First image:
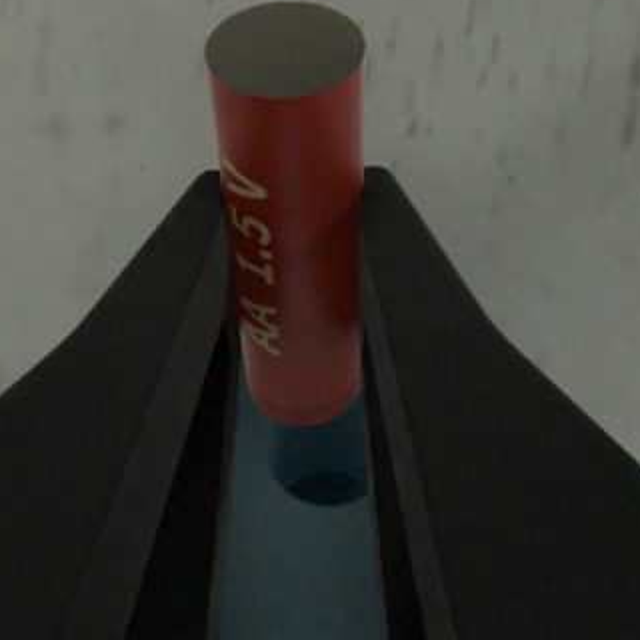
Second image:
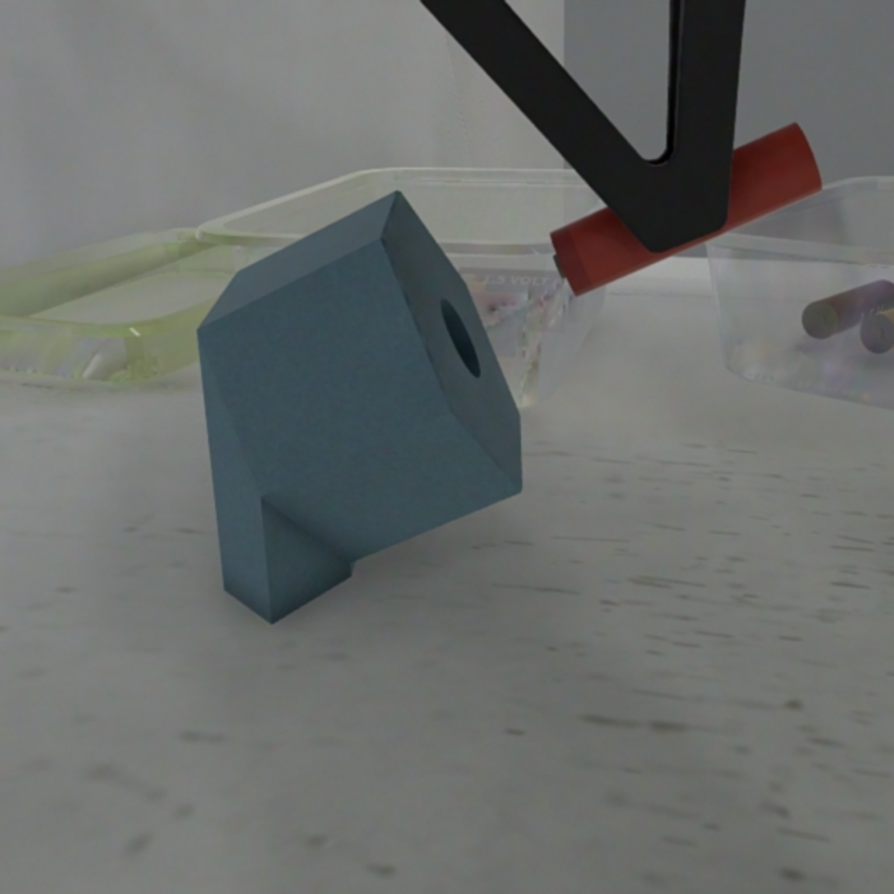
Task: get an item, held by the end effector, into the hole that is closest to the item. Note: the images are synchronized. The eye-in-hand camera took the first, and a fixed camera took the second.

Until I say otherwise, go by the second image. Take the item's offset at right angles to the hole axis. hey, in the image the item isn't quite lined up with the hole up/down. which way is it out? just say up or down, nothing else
up

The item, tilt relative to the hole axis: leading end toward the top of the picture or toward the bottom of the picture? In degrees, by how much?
1° up

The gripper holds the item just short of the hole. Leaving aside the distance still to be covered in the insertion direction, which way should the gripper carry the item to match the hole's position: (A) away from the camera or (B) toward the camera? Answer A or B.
B

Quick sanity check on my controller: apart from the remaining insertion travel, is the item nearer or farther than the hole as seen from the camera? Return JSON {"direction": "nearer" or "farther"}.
{"direction": "farther"}
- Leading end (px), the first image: (304, 381)
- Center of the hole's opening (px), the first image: (328, 445)
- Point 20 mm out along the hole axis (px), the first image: (326, 364)
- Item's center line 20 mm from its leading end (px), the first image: (298, 272)
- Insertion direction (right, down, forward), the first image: [0.03, 0.71, 0.70]
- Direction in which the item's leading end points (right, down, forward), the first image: [0.04, 0.73, 0.69]
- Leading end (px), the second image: (557, 267)
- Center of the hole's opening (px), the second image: (460, 337)
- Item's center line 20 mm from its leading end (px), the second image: (655, 224)
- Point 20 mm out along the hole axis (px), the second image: (553, 295)
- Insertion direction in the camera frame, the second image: [-0.89, 0.38, 0.25]
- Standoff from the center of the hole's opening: 22.8 mm
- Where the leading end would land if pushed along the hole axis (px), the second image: (453, 316)
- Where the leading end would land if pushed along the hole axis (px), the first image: (309, 474)

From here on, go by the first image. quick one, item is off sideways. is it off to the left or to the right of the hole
to the left

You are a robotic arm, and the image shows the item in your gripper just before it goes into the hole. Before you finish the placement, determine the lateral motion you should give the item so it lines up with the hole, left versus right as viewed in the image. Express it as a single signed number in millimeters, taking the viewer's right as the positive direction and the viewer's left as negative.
+2.7 mm
